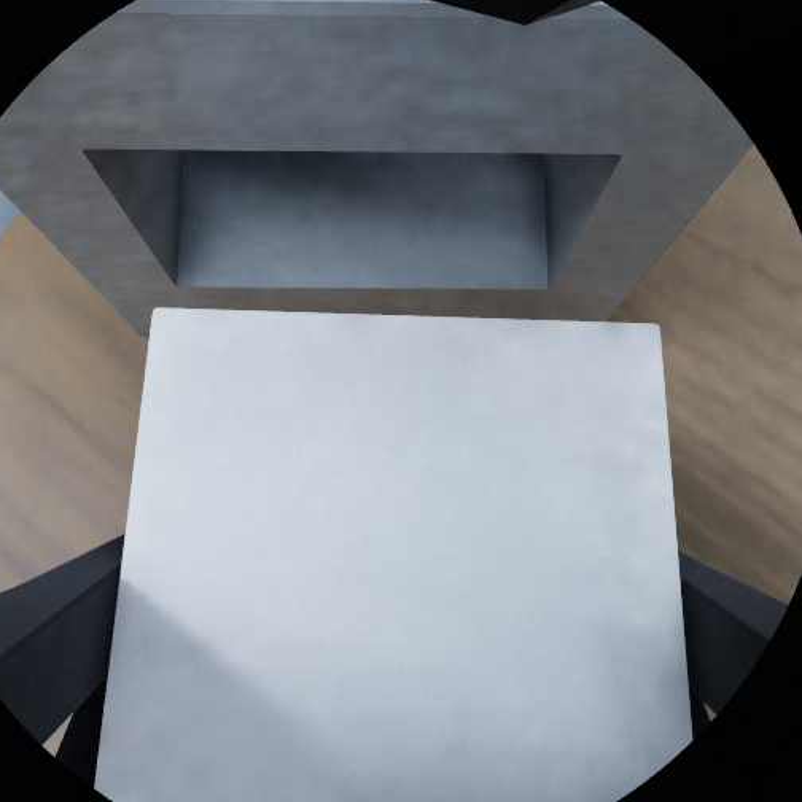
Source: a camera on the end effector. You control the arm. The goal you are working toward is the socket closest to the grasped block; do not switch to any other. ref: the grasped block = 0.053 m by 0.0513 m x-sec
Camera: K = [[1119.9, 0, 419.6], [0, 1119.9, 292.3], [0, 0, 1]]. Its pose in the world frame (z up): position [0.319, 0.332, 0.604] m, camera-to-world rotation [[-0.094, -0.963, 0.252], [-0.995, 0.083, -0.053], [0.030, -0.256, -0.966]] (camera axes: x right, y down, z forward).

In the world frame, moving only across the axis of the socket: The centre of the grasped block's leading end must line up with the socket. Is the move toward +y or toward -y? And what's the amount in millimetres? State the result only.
5.3 mm +y

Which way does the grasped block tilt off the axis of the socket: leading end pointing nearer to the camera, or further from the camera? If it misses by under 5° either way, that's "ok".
Further

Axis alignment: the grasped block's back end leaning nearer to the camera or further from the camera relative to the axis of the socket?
Nearer

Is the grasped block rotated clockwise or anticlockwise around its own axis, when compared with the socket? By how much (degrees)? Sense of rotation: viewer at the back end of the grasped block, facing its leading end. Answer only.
1° clockwise

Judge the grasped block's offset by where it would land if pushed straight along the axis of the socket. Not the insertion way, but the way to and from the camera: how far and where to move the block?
1.3 mm closer to the camera

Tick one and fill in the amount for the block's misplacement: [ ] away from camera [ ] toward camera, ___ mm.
Away from camera, 1.3 mm

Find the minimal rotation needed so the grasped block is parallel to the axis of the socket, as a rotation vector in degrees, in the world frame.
[-1, -9, 1]

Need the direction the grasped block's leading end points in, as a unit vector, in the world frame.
[0.98, -0.11, -0.16]

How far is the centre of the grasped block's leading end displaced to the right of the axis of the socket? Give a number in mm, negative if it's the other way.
5.4

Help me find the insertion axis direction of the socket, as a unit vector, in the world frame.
[1.00, -0.09, 0.00]

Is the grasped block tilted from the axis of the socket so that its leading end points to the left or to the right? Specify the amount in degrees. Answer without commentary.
1° right
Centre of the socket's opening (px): (359, 232)
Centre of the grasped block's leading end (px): (400, 391)
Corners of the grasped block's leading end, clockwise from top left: (152, 301), (661, 318), (575, 454), (212, 444)
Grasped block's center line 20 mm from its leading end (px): (397, 552)
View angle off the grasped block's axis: 71°
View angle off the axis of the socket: 72°
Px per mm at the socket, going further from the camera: 2.4
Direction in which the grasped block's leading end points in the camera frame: [0.01, -0.91, 0.41]
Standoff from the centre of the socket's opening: 20.4 mm
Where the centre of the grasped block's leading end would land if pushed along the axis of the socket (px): (401, 235)
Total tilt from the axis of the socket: 10°
